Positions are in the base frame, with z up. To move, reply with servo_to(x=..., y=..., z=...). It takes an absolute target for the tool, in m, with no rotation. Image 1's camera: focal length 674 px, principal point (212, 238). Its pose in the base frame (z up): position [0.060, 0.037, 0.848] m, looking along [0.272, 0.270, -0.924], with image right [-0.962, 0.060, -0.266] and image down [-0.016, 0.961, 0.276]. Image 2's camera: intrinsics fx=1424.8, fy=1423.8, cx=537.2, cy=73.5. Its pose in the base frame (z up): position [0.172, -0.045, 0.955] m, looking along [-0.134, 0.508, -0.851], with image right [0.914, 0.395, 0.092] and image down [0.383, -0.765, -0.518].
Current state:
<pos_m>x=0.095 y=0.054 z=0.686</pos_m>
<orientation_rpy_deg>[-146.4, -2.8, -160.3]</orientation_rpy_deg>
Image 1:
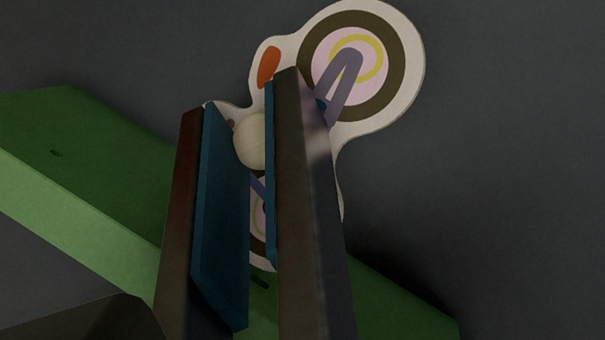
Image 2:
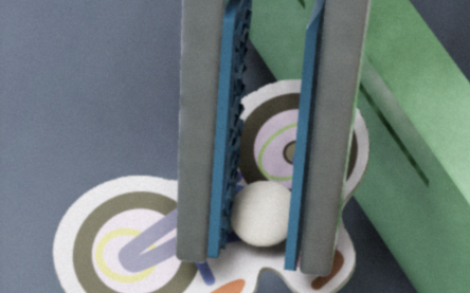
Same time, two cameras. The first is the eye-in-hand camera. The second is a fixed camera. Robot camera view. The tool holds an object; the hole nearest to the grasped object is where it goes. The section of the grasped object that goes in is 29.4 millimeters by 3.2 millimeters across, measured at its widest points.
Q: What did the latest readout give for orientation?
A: [-146.4, -2.8, -160.3]

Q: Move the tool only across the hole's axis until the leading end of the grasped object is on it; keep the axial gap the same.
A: servo_to(x=0.101, y=0.050, z=0.685)
